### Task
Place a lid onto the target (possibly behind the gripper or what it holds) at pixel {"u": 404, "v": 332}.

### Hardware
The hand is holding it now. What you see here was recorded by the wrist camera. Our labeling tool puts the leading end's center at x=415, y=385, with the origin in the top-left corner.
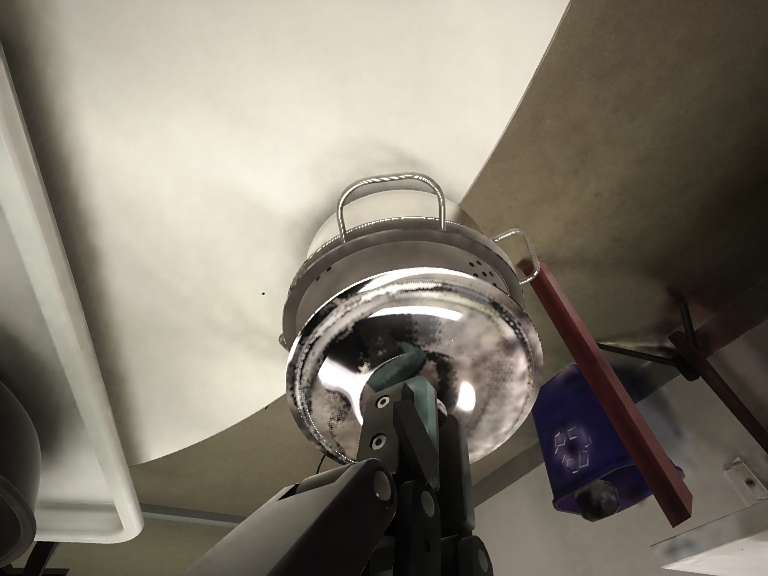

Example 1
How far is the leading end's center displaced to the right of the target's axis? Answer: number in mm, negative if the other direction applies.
1.4

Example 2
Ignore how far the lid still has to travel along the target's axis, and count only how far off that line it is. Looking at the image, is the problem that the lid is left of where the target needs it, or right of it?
It's right of it.

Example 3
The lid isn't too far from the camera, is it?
Yes, it is.

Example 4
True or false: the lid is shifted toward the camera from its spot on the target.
False

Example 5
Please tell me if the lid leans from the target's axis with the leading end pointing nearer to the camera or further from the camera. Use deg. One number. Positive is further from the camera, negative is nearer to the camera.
15

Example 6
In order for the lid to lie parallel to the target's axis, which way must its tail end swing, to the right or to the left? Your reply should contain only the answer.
left

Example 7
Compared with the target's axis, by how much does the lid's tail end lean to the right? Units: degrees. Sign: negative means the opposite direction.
2

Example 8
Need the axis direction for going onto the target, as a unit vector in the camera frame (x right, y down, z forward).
[-0.06, -0.64, 0.77]

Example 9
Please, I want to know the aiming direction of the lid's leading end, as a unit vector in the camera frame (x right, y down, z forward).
[-0.06, -0.42, 0.91]

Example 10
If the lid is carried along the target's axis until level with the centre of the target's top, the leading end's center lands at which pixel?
x=408, y=339
